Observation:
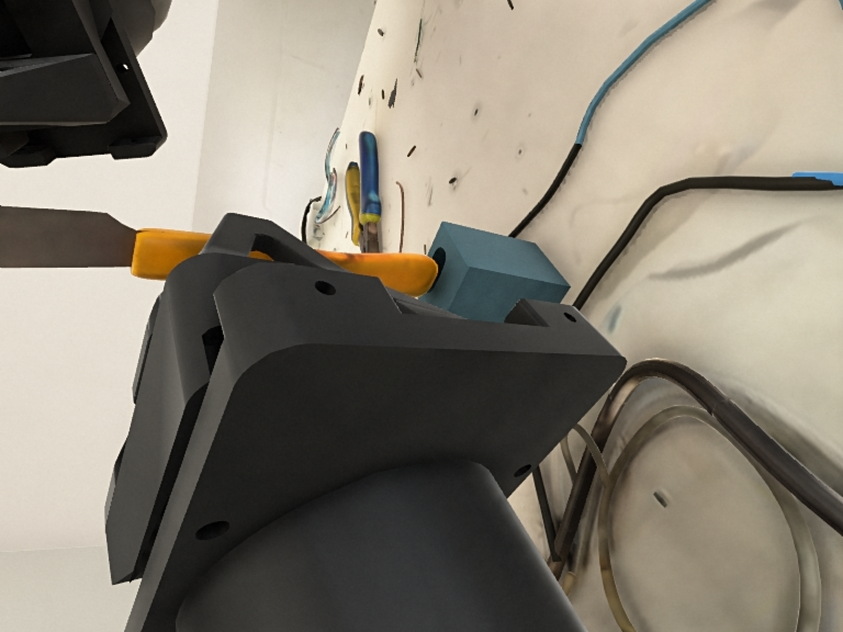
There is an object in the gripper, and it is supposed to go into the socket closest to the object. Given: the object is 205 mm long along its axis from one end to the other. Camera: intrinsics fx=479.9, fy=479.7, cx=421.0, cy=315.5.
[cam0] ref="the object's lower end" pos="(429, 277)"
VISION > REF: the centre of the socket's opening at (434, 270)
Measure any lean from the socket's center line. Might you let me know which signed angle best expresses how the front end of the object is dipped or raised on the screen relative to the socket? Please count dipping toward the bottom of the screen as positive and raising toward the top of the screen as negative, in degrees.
-4°
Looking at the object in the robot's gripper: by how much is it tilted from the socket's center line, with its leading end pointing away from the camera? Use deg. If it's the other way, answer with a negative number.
18
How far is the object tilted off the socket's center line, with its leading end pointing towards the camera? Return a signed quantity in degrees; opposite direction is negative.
-18
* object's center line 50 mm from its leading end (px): (317, 269)
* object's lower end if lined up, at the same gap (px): (431, 269)
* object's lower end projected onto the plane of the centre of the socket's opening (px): (432, 278)
